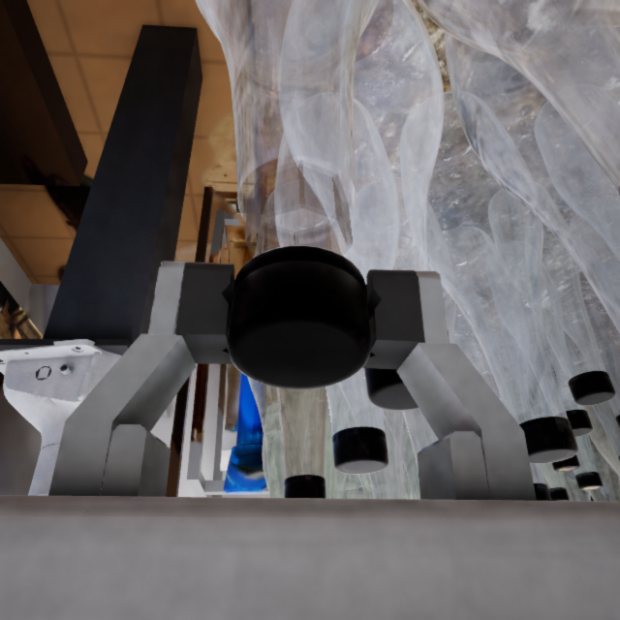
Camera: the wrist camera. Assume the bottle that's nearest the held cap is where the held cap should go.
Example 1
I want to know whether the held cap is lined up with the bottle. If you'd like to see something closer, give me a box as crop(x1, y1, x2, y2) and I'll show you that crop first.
crop(190, 150, 450, 410)
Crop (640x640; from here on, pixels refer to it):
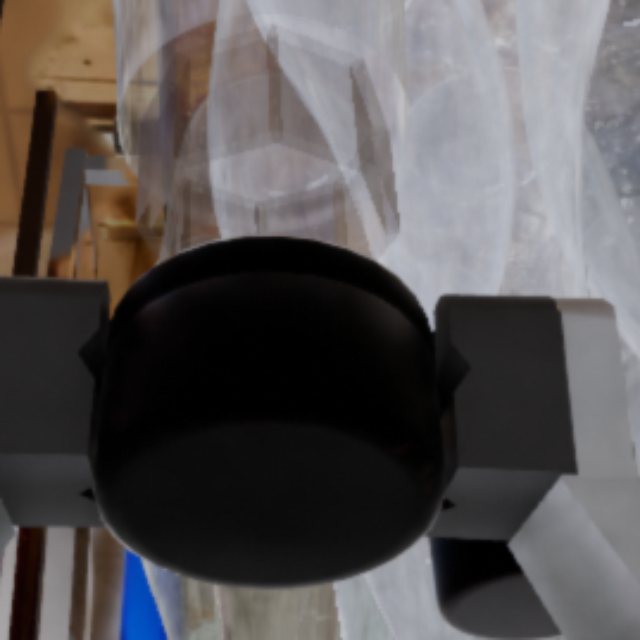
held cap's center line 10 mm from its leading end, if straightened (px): (273, 441)
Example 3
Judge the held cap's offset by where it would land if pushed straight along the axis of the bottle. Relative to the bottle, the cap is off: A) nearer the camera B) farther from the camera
B
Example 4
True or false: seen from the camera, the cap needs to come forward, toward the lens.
True
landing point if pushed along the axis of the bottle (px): (267, 271)
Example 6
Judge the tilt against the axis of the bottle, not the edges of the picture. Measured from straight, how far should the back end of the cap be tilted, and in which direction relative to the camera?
4°, away from the camera
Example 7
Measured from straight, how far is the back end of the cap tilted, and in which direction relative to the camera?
4°, toward the camera
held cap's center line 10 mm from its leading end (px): (269, 437)
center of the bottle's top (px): (269, 229)
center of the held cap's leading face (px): (270, 349)
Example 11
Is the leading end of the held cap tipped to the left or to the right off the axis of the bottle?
right
